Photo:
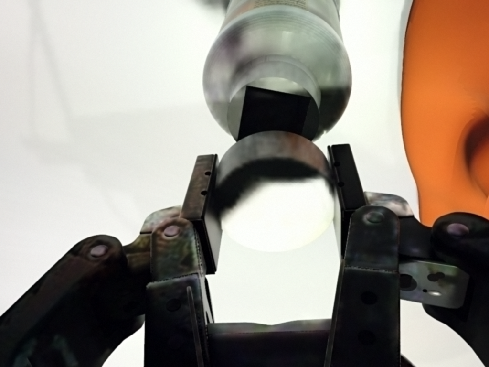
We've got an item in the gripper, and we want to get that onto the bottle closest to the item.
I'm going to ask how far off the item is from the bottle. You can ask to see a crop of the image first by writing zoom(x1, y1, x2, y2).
zoom(110, 50, 370, 310)
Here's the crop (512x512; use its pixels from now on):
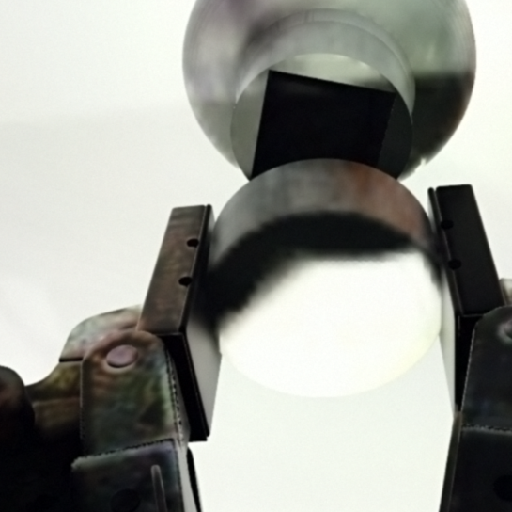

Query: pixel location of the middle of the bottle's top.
(320, 138)

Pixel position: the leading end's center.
(321, 256)

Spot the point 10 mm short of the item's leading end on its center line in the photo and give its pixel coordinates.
(323, 292)

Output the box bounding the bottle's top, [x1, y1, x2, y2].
[230, 53, 413, 213]

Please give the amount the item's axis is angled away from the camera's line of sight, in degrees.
37

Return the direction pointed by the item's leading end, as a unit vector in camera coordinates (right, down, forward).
[0.03, -0.60, 0.80]

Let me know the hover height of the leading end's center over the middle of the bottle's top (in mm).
8

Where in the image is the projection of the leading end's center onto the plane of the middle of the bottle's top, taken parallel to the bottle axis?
(323, 228)

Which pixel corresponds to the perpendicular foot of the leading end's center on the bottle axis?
(318, 164)

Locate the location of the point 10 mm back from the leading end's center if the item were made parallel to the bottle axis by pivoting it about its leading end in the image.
(318, 293)

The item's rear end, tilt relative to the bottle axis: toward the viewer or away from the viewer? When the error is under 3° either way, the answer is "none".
none

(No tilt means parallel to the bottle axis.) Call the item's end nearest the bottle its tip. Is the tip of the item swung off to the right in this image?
No.

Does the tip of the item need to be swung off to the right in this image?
Yes.

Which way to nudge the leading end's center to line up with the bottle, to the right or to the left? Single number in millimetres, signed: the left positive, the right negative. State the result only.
+2

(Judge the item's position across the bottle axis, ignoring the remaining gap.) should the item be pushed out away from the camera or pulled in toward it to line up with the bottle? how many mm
pulled in toward the camera, 19 mm

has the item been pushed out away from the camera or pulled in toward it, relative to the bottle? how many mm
pushed out away from the camera, 19 mm

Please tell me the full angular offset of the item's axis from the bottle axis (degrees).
4
